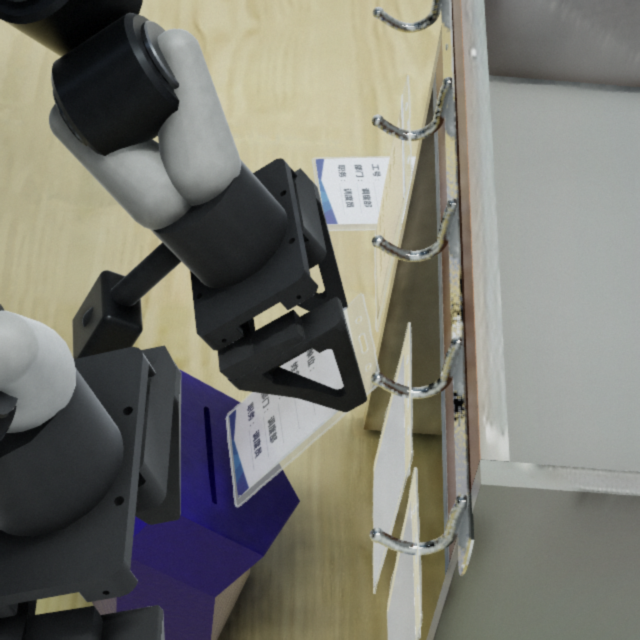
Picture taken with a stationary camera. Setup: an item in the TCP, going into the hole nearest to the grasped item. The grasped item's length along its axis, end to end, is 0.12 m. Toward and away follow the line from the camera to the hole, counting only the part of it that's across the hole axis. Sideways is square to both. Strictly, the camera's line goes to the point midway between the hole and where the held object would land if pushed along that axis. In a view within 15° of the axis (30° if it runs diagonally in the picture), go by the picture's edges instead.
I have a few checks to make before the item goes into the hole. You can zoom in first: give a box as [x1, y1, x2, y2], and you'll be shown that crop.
[110, 250, 460, 600]
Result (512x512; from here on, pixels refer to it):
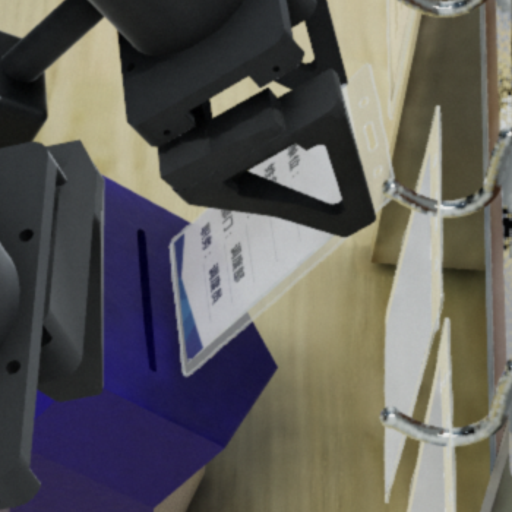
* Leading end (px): (175,309)
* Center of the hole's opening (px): (146,297)
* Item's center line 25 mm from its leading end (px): (217,272)
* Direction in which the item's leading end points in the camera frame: [-0.67, 0.60, 0.43]
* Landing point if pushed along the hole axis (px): (152,330)
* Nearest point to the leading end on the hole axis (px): (168,277)
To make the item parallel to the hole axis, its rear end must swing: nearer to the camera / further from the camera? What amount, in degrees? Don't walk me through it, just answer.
1 deg nearer
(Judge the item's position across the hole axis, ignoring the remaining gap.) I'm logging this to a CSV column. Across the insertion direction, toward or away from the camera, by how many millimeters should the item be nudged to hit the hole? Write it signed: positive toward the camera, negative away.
-12.6
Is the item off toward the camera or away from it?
toward
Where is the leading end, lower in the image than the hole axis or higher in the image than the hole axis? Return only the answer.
Lower
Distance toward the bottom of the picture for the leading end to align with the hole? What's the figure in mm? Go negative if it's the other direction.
-11.3
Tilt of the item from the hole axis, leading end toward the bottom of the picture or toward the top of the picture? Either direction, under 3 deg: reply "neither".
neither
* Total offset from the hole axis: 16.9 mm
